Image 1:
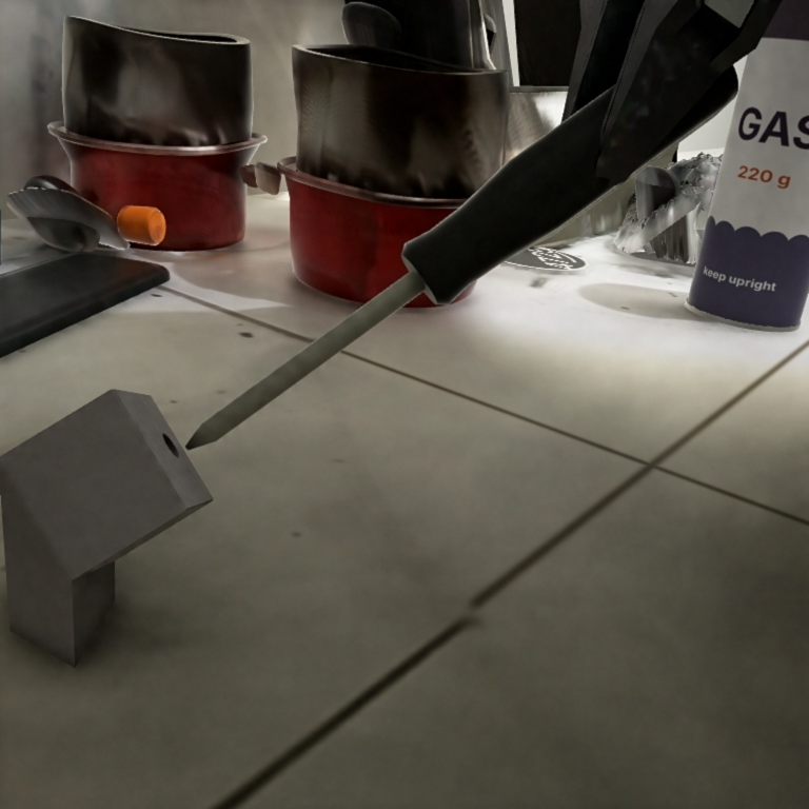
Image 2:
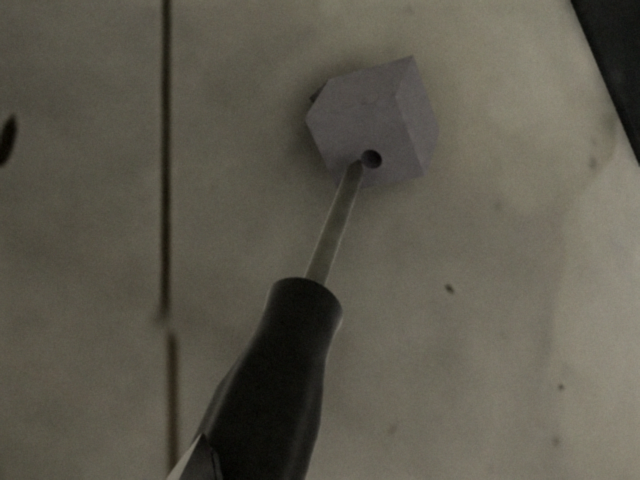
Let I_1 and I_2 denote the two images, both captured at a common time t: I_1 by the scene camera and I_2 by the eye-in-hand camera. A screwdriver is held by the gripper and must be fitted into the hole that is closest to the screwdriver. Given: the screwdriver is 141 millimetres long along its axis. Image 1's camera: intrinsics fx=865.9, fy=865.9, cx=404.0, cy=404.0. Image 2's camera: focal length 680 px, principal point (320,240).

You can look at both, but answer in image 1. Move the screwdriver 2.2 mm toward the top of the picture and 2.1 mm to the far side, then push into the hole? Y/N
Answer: No. Swing the screwdriver's back end 4.5 deg toward the bottom of the picture, pivoting on its leading end. Then make that move, and guide it straight in.

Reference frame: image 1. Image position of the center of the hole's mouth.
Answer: (170,445)

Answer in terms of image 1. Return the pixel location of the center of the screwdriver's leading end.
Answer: (186,448)

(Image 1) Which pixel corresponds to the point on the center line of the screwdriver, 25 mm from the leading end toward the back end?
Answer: (281,379)

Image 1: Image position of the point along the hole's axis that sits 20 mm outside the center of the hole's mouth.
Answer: (250,397)

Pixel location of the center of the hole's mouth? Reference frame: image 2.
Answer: (371,159)

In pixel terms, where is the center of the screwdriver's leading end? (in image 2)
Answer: (358,161)

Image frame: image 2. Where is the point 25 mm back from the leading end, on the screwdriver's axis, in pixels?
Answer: (341,209)

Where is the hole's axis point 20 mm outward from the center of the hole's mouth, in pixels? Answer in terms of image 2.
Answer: (354,198)

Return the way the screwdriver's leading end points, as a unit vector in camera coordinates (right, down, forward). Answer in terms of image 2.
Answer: [0.23, -0.58, 0.78]

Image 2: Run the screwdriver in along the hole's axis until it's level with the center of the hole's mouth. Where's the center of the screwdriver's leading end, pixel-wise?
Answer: (361,155)

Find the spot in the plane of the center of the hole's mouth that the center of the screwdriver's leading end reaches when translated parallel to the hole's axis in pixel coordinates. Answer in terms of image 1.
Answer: (174,455)

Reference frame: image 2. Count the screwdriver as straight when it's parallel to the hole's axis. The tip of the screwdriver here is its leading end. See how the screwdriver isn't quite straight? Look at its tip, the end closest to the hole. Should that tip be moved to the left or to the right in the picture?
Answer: Right

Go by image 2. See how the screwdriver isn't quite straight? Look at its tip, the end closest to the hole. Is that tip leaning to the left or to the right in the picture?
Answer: Left
